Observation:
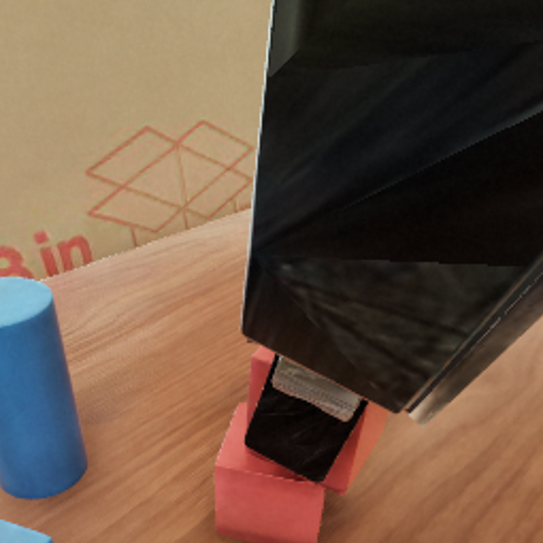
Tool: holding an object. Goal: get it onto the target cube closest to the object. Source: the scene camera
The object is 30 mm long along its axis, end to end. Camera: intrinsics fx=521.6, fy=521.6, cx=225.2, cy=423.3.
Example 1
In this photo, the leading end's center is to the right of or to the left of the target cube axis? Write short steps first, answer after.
Leading end at [314, 442], target cube at [279, 439]
Gap along the axis ≈ 0.7 mm
Pushed straight on, it lands at [314, 444]
Its miss has a component of 36.0 px to the right
Scale that way ≈ 3.67 px/mm
Offset = 36.0 / 3.67 = 9.8 mm
Answer: right

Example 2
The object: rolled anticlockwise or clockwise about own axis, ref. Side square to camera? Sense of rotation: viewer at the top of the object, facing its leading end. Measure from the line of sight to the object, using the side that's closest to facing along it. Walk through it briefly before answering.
Across its leading end, its midline runs from [268, 423] to [364, 463]
Square to the camera, that would run from [263, 432] to [367, 453]
So it's rolled about 17° clockwise
Answer: clockwise

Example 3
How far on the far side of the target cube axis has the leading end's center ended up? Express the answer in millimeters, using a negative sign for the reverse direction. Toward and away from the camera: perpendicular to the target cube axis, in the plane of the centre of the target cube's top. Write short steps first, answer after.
Leading end at [314, 442], target cube at [279, 439]
Gap along the axis ≈ 0.7 mm
Pushed straight on, it lands at [314, 444]
Its miss has a component of 0.1 px nearer to the camera
Scale that way ≈ 2.39 px/mm
Offset = 0.1 / 2.39 = 0.0 mm
Answer: 0.0

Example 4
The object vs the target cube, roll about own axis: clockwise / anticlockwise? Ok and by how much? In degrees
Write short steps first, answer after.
Across its leading end, its midline runs from [268, 423] to [364, 463]
Matched to the target cube, that would run from [263, 432] to [368, 453]
So it's rolled about 18° clockwise
Answer: clockwise, 18°
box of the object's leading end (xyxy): [242, 398, 382, 498]
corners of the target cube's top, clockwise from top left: [238, 400], [337, 416], [327, 486], [213, 464]
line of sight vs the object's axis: 49°
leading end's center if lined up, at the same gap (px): [279, 437]
